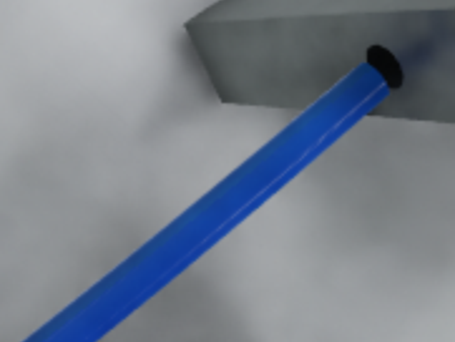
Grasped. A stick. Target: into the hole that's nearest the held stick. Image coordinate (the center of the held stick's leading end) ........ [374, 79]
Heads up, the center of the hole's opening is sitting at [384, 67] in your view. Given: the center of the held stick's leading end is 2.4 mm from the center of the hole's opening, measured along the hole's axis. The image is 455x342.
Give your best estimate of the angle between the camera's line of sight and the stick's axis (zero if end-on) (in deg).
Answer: 63°
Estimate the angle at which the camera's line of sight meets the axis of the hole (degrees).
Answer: 52°
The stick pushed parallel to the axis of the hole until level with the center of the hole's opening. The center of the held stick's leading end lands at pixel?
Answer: [382, 72]
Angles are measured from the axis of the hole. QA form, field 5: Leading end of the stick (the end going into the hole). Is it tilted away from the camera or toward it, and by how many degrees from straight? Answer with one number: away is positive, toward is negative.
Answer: -10°
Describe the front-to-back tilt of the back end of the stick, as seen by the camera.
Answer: Leaning away from the camera
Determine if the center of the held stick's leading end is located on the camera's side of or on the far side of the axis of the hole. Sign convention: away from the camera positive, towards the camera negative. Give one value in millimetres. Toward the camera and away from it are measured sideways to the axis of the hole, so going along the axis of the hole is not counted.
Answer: 1.7
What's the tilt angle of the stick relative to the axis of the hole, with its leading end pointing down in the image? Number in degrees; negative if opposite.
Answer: -1
